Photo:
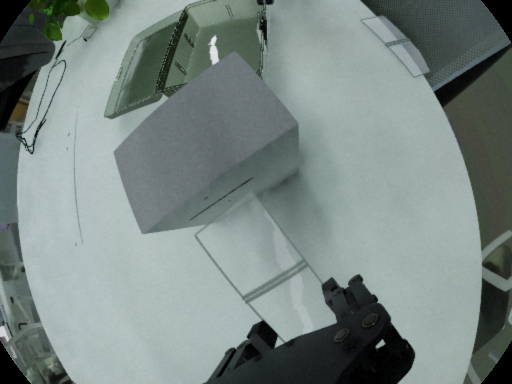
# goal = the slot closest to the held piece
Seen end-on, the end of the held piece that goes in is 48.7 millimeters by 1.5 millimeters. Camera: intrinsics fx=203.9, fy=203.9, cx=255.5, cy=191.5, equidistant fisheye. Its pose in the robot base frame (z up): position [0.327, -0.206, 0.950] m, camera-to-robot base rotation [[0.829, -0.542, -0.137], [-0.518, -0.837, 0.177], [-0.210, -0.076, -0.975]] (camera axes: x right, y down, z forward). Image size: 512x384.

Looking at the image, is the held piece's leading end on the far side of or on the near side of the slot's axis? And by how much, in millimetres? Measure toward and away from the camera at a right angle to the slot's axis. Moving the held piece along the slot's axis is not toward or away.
Unclear from this view: somewhere between 3.0 mm to the near side and 9.0 mm to the far side. A closer look or another angle would help.

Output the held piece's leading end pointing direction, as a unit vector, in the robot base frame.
[-0.08, 0.99, 0.09]

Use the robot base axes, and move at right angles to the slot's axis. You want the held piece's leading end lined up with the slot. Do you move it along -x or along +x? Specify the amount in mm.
+x, 3.6 mm

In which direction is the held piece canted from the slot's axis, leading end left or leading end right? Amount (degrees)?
Left, 6°

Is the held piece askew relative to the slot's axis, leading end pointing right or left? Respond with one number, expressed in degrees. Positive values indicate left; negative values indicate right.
6

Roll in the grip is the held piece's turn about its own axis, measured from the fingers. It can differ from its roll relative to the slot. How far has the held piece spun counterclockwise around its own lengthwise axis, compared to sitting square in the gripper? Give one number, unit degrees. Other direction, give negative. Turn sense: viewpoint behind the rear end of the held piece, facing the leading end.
1

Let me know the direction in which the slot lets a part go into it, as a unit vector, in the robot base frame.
[0.00, 1.00, 0.00]

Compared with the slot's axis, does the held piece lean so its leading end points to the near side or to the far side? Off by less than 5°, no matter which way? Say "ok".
ok

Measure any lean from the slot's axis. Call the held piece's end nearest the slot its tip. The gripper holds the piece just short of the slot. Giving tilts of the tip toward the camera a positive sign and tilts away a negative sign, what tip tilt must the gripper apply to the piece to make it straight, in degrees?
-4°

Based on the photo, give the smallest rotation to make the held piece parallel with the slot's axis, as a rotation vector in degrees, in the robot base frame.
[-5, 0, -5]
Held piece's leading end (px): (220, 213)
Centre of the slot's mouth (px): (219, 199)
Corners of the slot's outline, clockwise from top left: (188, 220), (252, 176), (253, 177), (191, 220)
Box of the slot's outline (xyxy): [188, 176, 253, 220]
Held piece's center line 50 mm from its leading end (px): (270, 277)
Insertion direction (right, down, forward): [-0.52, -0.84, 0.18]
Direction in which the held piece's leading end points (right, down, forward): [-0.60, -0.79, 0.10]
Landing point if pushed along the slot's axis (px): (214, 202)
